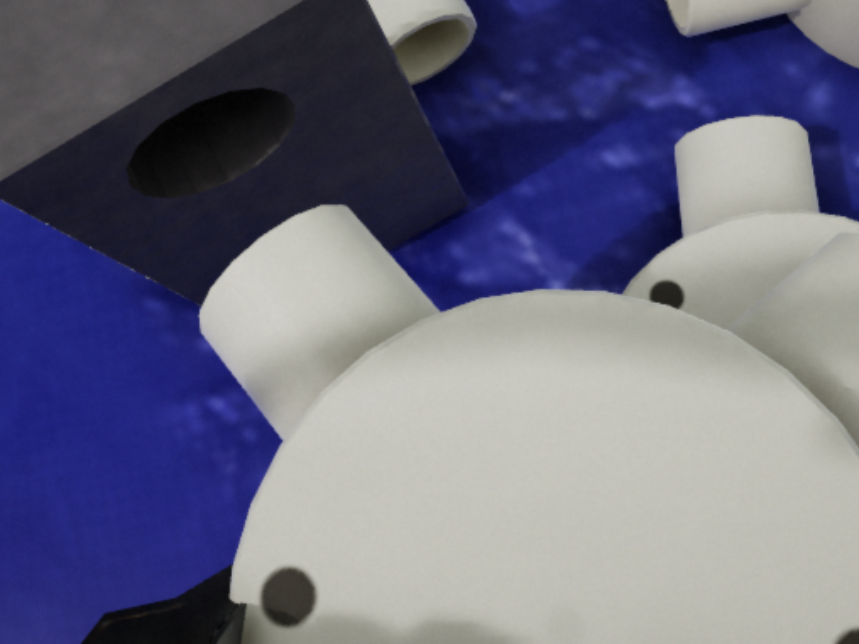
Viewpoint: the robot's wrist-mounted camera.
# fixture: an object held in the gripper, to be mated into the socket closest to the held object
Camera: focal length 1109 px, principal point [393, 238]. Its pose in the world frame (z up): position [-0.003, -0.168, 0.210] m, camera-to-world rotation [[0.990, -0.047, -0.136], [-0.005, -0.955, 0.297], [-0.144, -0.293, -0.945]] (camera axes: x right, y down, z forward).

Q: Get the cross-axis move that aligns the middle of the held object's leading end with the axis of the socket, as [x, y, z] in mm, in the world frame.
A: [-0.6, -0.3, -6.8]
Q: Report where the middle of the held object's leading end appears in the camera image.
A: [276, 269]
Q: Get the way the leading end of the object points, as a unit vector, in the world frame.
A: [-0.63, 0.78, 0.01]
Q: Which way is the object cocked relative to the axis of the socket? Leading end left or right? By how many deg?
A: Left, 12 deg
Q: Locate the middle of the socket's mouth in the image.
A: [213, 145]
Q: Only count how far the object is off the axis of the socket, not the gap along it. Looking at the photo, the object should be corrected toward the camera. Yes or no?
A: No
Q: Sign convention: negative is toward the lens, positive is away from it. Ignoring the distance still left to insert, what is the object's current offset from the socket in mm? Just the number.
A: -6.9
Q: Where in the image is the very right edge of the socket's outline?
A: [295, 105]
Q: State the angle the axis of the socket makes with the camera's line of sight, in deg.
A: 62 deg
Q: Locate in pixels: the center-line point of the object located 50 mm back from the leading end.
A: [535, 585]
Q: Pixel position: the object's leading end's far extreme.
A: [291, 298]
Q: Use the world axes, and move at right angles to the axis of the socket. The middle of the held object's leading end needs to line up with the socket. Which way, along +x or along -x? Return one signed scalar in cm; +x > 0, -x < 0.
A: -0.06
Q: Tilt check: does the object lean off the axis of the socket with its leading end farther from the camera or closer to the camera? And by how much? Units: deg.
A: Farther, 1 deg
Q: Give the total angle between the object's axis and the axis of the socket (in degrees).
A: 12 deg
